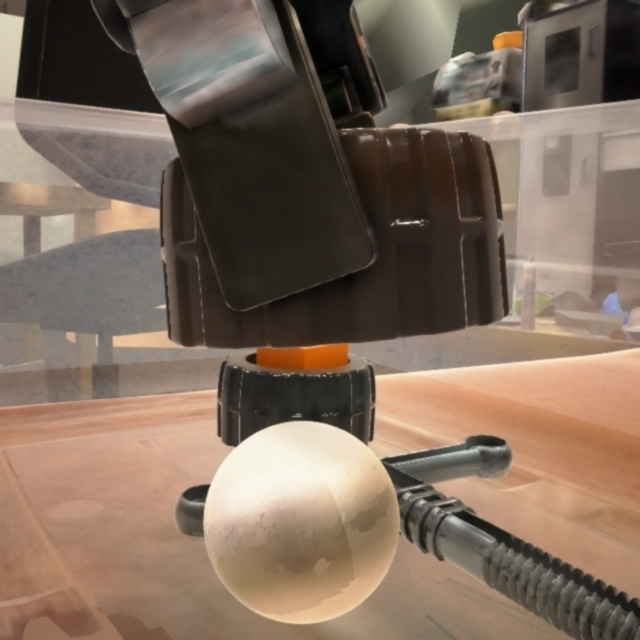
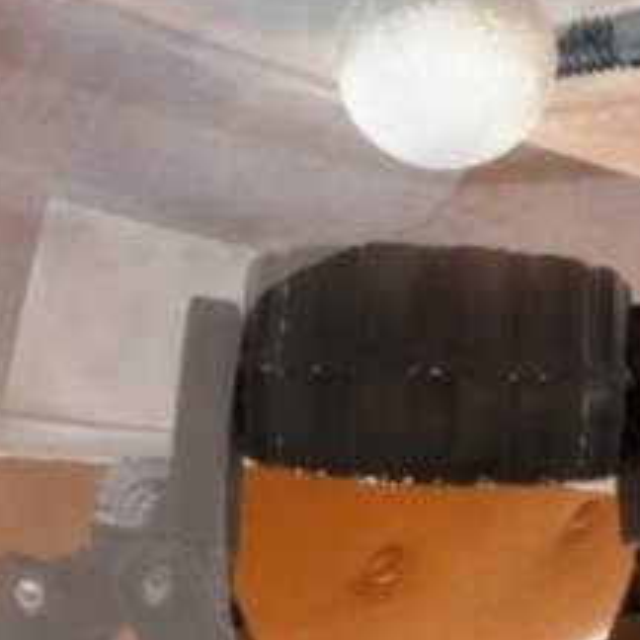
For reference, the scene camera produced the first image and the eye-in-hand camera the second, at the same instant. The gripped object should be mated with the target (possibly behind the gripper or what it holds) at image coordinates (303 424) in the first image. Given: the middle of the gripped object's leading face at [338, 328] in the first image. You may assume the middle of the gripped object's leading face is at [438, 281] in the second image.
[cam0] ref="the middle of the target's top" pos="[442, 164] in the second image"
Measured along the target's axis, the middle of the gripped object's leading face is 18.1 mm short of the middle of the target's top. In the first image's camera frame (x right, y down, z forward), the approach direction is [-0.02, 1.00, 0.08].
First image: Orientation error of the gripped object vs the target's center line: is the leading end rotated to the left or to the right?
right
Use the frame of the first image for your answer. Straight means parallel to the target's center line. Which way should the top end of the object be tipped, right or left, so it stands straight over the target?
It should be tipped right.
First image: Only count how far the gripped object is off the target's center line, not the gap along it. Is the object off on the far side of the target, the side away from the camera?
No
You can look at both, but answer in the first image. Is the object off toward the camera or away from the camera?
toward the camera
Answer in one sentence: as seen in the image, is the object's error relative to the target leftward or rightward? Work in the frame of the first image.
Its error is rightward.
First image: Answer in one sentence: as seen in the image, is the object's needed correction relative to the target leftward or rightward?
Its needed correction is leftward.
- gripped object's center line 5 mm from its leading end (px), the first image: [336, 301]
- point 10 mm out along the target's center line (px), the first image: [304, 371]
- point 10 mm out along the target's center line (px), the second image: [440, 226]
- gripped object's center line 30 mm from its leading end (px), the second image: [431, 465]
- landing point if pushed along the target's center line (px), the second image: [442, 172]
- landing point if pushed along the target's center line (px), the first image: [336, 426]
